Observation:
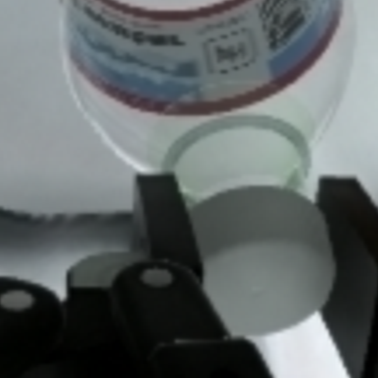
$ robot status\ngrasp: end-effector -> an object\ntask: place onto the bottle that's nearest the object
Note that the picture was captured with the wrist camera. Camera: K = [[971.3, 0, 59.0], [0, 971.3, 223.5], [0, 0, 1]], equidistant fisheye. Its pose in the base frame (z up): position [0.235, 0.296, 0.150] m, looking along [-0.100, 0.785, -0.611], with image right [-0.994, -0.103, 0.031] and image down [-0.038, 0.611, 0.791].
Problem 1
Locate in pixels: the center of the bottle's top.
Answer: [237, 172]
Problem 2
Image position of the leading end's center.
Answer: [248, 242]
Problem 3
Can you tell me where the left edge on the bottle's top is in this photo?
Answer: [162, 186]
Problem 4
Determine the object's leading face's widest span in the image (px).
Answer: 159 px
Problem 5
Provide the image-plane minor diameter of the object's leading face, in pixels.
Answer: 105 px
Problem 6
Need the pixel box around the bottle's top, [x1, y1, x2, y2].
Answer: [160, 119, 311, 218]
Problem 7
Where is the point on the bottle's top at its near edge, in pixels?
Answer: [227, 121]
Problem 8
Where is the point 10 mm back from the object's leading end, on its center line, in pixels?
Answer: [256, 287]
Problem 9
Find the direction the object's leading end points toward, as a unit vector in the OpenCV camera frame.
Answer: [0.00, -0.73, 0.68]
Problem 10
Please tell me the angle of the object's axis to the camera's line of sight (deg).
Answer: 49°
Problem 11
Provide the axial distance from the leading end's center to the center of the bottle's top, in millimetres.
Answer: 18 mm
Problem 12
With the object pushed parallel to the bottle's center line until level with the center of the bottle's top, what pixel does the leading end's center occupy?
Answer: [234, 163]
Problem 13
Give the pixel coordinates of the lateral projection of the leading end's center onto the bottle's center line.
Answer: [251, 250]
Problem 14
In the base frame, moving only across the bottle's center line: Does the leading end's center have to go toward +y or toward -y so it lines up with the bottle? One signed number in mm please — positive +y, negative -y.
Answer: 2
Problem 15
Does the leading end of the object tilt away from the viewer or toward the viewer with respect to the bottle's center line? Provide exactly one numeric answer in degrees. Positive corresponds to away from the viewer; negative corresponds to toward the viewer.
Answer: 6
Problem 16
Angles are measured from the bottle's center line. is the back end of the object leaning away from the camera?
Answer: no
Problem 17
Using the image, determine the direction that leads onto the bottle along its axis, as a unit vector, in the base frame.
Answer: [0.00, 0.00, -1.00]
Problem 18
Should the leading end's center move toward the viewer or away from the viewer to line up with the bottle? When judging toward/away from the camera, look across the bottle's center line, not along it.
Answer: away
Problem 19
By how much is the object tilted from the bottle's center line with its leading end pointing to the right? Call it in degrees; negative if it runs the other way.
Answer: 0
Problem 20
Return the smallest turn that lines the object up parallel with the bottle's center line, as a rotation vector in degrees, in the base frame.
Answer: [-5, -2, 0]
